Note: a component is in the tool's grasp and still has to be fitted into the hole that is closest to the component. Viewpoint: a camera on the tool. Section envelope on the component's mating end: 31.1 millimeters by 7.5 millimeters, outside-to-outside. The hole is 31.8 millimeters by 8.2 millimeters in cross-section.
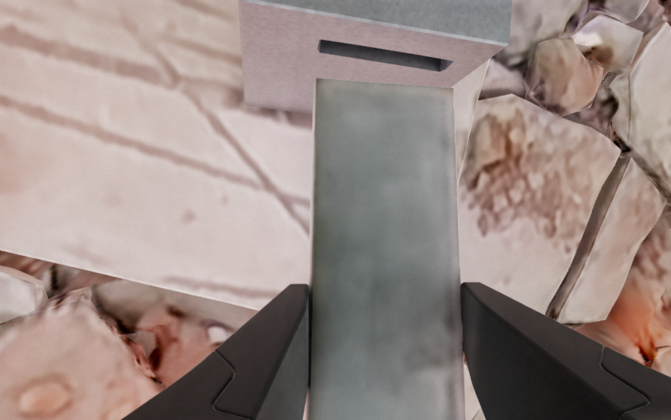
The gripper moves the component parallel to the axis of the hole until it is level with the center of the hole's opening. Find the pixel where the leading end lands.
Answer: (386, 44)

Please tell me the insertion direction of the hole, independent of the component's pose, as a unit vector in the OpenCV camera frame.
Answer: [0.10, -0.99, 0.07]

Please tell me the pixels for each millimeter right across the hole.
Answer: 4.3

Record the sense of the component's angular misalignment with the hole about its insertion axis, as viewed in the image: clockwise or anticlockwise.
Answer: clockwise

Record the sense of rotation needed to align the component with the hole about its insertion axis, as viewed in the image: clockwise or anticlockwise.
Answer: anticlockwise

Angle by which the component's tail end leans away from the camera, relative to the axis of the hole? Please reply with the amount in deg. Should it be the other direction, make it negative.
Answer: -1

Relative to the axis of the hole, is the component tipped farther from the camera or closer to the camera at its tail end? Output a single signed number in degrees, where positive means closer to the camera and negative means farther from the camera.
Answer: 1

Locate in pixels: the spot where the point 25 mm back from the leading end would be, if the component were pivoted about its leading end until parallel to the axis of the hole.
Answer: (372, 199)

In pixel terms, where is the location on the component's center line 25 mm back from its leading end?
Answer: (383, 199)

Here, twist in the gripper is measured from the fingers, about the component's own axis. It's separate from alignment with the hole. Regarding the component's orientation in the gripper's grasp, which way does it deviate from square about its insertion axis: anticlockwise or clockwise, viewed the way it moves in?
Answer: Clockwise

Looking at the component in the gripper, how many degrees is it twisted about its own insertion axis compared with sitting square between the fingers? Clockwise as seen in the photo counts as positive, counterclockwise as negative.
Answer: 10°

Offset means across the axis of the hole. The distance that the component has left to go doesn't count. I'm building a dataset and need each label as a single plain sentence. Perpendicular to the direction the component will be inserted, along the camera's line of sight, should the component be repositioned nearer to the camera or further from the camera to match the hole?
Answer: It should be repositioned further from the camera.

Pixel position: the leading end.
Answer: (382, 86)

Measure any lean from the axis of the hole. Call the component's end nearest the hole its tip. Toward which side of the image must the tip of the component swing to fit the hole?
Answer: Right

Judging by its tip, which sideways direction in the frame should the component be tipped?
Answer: Right

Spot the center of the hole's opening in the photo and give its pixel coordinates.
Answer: (384, 56)

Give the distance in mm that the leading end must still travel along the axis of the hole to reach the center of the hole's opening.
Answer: 9.3 mm
